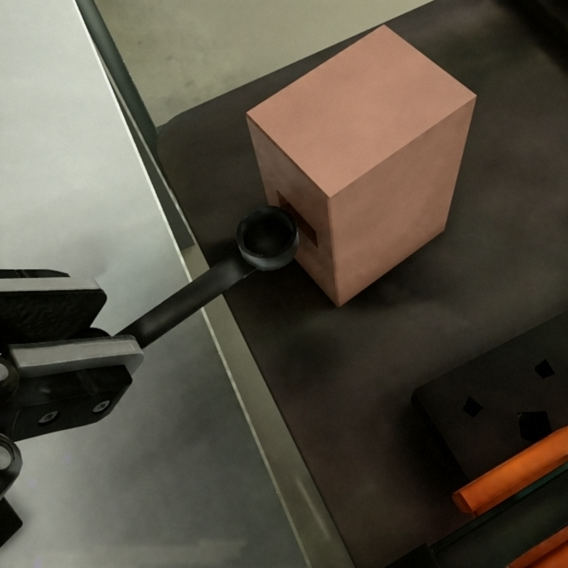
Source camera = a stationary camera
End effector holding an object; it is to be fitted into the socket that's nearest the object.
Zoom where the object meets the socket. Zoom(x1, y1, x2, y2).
zoom(110, 110, 390, 390)
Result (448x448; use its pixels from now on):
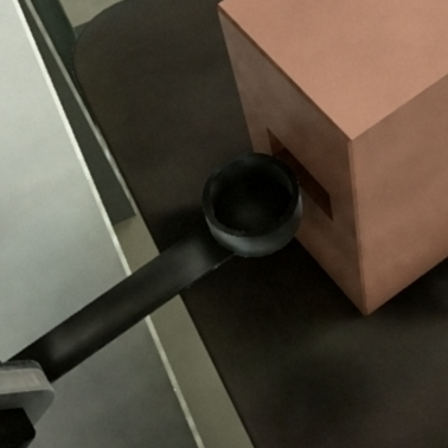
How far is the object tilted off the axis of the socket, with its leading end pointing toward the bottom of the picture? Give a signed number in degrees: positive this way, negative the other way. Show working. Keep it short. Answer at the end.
Leading end at (291, 177)
50 mm back along its center line: (79, 328)
If it were straight, that would be at (77, 325)
The difference has a component of 3.3 px toward the bottom of the picture
At about 5.37 px/mm, that's 3.3 / 5.37 = 0.6 mm
Its rear end leans asin(0.6 / 50) = 1° that way, so its leading end points toward the top of the picture
Final answer: -1
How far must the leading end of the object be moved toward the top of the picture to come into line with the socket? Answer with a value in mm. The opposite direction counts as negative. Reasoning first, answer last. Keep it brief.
Leading end at (291, 177), socket at (299, 174)
Gap along the axis ≈ 1.3 mm
Pushed straight in, it lands at (296, 173)
Its miss has a component of 2.0 px toward the top of the picture
Scale that way ≈ 5.13 px/mm
Offset = 2.0 / 5.13 = 0.4 mm
Final answer: -0.4
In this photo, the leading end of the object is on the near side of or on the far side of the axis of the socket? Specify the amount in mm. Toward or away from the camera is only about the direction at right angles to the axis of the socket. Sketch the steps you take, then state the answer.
Leading end at (291, 177), socket at (299, 174)
Gap along the axis ≈ 1.3 mm
Pushed straight in, it lands at (296, 173)
Its miss has a component of 2.2 px to the far side
Scale that way ≈ 1.29 px/mm
Offset = 2.2 / 1.29 = 1.7 mm
Final answer: far side, 1.7 mm
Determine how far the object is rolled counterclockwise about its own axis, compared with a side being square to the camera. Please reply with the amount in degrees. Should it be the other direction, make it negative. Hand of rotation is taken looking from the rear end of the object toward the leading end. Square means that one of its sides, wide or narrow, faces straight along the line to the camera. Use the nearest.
27
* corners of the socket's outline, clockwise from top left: (265, 125), (329, 194), (333, 222), (272, 156)
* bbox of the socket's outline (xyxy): [265, 125, 333, 222]
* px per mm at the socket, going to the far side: 1.3
